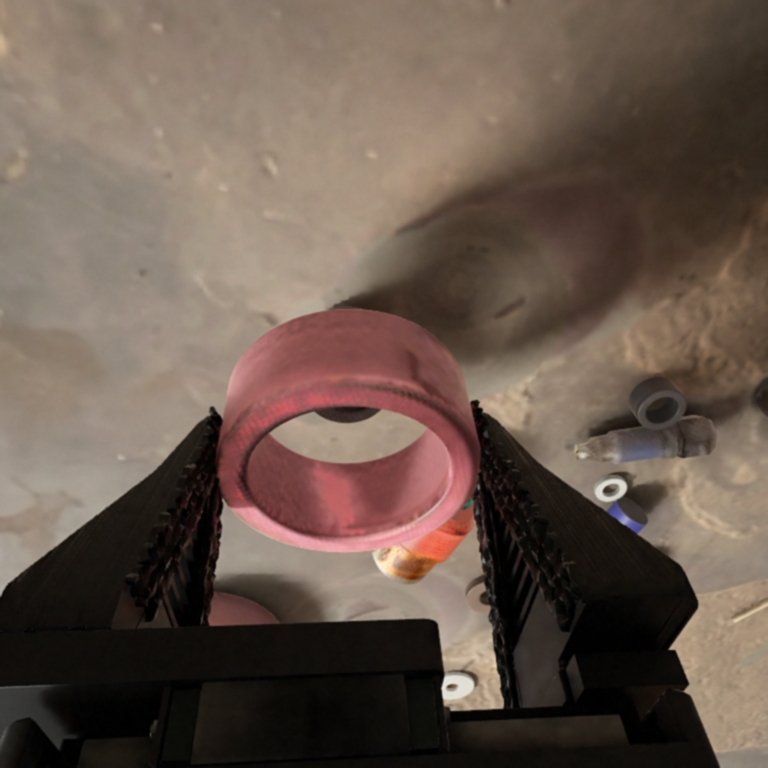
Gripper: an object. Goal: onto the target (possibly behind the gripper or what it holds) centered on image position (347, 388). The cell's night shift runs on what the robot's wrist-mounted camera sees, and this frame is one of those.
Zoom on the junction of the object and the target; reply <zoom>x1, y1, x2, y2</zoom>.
<zoom>150, 220, 530, 600</zoom>
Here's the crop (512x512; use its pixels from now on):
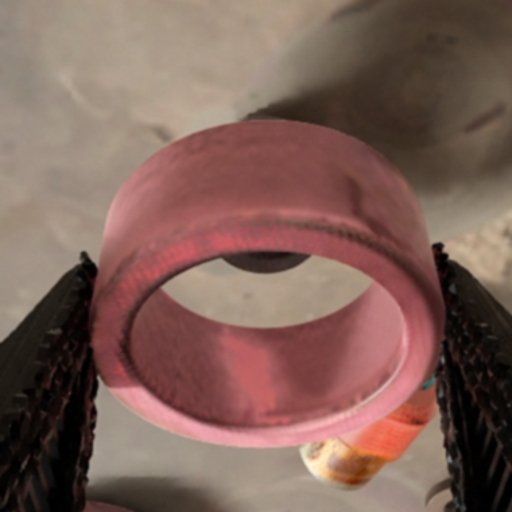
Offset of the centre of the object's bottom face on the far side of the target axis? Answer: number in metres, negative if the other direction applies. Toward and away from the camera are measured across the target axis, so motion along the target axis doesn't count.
0.0000
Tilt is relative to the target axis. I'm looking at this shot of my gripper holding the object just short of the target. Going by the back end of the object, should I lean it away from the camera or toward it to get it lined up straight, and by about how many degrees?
Toward the camera, 9°
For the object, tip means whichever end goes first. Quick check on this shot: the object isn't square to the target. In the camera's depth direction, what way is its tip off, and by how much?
Toward the camera, 9°
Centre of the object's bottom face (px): (267, 246)
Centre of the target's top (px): (265, 227)
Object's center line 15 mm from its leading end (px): (268, 297)
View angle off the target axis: 34°
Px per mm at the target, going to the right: 4.4
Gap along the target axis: 0.0077 m
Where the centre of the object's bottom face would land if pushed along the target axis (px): (266, 227)
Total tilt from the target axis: 9°
